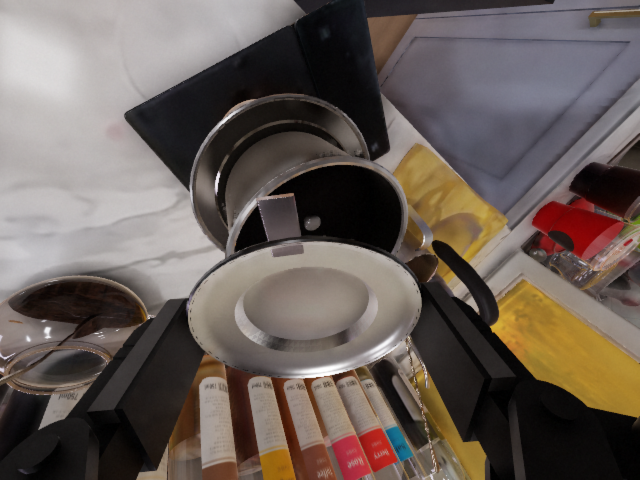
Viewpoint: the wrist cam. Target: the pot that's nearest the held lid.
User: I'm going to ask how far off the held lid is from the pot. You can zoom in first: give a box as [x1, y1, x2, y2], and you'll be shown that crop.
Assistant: [100, 40, 490, 430]
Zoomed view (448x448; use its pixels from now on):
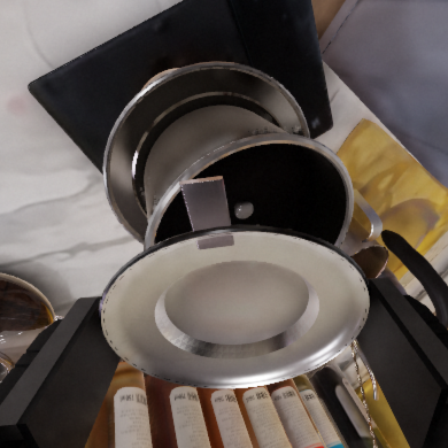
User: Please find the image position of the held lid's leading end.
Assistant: (237, 301)
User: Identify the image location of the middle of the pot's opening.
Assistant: (260, 244)
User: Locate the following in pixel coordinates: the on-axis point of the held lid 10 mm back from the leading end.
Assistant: (239, 331)
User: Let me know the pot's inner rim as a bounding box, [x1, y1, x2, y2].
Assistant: [153, 143, 349, 315]
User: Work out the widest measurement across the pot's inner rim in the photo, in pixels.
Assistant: 213 px
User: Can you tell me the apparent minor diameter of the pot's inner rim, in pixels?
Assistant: 150 px
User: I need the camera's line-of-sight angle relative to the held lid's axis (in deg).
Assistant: 53 degrees
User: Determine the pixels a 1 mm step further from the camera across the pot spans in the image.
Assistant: 2.0
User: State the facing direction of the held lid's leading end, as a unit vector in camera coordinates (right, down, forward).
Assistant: [-0.08, -0.64, 0.77]
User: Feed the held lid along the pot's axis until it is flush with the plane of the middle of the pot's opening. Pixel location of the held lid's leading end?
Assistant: (222, 266)
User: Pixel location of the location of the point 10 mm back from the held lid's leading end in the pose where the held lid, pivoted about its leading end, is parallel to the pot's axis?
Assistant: (249, 328)
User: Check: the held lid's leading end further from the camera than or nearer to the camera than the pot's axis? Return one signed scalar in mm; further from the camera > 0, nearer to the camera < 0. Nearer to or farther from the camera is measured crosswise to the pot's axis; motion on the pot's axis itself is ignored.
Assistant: 0.6
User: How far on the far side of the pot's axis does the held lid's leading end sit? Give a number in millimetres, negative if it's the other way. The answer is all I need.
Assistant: 0.6
